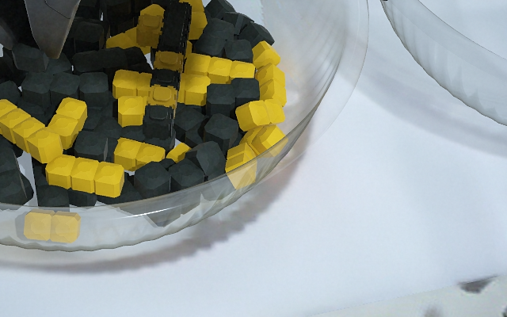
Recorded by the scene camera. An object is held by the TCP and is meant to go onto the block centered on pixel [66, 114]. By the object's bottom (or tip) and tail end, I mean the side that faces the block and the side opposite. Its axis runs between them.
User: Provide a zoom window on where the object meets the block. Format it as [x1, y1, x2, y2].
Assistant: [0, 0, 200, 200]
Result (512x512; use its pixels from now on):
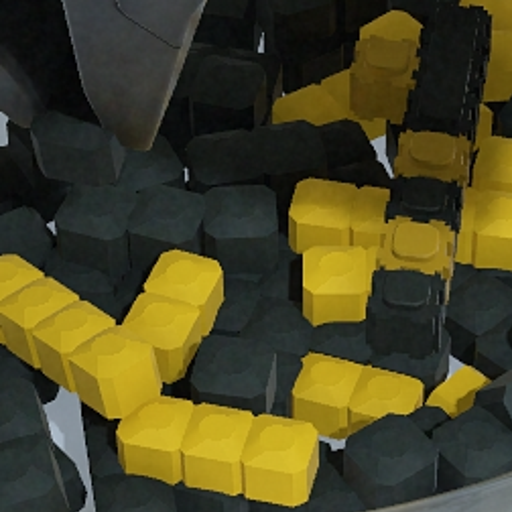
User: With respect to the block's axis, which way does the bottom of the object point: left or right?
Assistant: Right
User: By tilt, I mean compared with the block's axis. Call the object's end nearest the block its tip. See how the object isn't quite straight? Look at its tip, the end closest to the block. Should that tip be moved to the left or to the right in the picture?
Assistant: Left
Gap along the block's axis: 29 mm
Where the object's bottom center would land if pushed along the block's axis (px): [121, 281]
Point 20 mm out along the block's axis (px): [163, 168]
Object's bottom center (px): [105, 95]
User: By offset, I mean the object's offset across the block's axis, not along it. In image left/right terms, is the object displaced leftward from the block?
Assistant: Yes
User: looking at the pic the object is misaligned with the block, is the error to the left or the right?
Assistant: to the left
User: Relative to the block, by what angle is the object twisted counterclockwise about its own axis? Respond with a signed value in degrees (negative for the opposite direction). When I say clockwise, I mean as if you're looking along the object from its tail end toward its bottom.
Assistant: 6
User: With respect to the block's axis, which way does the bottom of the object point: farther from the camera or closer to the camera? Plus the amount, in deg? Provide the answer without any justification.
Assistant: Farther, 9°
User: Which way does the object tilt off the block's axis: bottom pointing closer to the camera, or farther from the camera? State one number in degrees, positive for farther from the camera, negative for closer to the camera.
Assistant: 9
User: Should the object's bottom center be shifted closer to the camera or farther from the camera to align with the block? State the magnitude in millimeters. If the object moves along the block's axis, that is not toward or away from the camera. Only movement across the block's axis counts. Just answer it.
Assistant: Closer, 2 mm
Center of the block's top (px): [171, 293]
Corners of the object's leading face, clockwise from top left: [97, 4], [174, 17], [113, 190], [34, 175]
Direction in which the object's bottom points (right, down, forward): [-0.05, 0.51, 0.86]
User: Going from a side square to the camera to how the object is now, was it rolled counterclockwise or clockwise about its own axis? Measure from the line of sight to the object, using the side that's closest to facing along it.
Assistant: Clockwise
